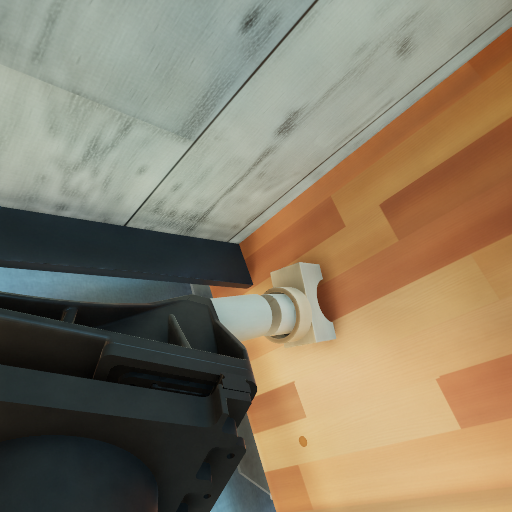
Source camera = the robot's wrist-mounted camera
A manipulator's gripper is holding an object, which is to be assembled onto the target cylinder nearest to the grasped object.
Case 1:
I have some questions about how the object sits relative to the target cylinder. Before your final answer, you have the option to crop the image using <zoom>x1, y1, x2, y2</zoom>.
<zoom>190, 250, 290, 350</zoom>
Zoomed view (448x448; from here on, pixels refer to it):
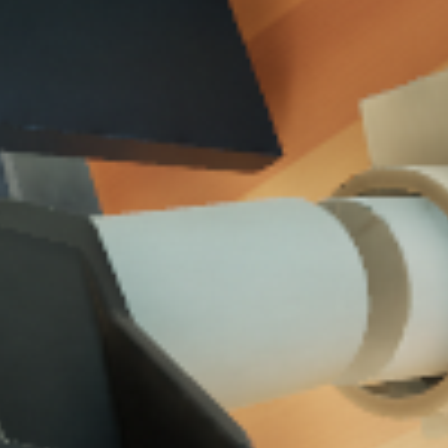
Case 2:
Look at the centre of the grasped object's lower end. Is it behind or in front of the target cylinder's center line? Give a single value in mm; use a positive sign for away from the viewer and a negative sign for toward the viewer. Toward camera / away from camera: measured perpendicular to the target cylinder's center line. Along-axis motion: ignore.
0.5
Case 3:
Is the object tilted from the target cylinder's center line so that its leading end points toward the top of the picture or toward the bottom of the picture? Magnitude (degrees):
4 degrees up
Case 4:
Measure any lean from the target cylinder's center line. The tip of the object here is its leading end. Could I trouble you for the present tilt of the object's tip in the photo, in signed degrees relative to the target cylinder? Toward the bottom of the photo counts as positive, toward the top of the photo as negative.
-4°
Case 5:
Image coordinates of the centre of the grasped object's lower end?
(293, 293)
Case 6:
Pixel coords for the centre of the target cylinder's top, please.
(337, 291)
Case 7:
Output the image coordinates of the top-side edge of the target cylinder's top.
(330, 196)
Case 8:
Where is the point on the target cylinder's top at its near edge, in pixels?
(411, 286)
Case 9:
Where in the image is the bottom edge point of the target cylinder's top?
(344, 387)
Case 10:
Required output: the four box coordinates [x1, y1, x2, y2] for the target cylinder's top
[268, 196, 411, 386]
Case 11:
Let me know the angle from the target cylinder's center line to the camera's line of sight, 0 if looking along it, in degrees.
41
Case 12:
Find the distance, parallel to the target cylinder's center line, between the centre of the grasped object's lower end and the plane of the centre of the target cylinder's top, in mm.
9.4 mm
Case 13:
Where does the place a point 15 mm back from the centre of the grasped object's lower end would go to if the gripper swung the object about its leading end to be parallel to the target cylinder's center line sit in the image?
(223, 297)
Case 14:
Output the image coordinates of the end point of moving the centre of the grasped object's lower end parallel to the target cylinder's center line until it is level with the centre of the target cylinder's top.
(334, 290)
